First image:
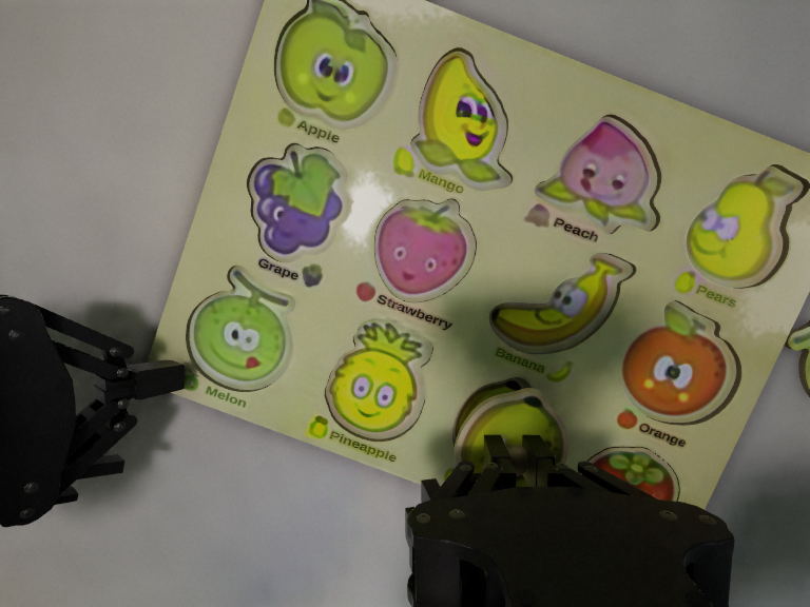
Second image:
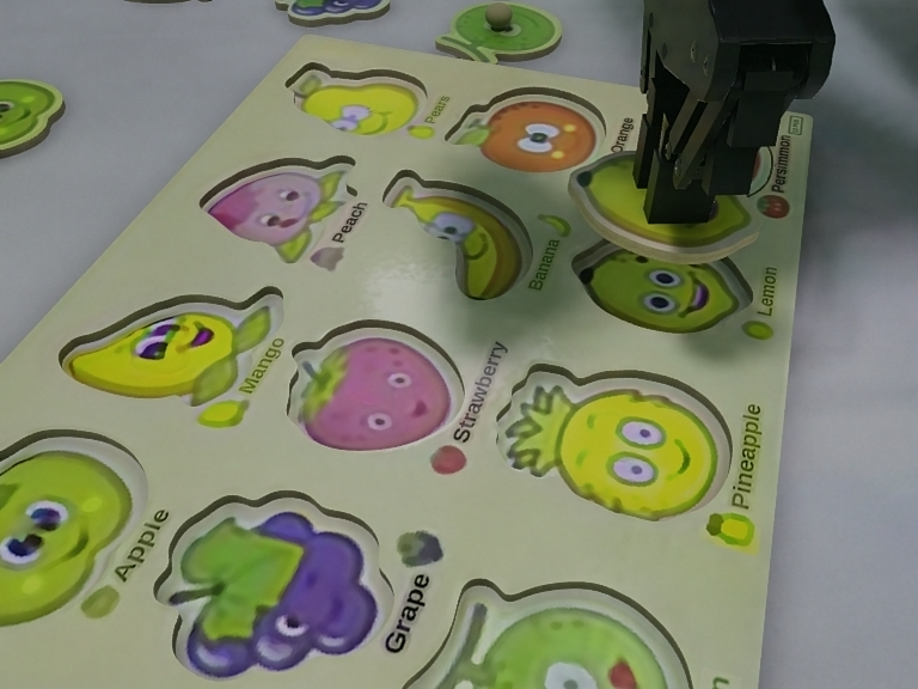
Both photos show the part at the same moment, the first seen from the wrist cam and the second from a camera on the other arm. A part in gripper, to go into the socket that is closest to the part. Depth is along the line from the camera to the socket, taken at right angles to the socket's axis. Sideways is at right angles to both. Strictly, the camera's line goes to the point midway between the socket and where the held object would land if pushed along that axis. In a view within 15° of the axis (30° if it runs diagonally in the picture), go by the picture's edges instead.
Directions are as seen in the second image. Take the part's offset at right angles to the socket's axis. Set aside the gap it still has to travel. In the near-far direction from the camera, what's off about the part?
It's too near the camera.
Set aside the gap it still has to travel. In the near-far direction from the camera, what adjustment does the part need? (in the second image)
Move it farther from the camera.
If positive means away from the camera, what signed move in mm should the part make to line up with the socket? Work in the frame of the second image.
+4.6 mm
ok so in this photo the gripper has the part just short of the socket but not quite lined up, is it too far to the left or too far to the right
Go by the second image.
too far to the left
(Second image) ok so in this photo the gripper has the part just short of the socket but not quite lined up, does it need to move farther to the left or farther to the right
farther to the right
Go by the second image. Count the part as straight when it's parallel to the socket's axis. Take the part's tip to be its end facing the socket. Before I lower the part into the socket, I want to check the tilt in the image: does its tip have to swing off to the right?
Yes
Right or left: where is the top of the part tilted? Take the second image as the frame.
right
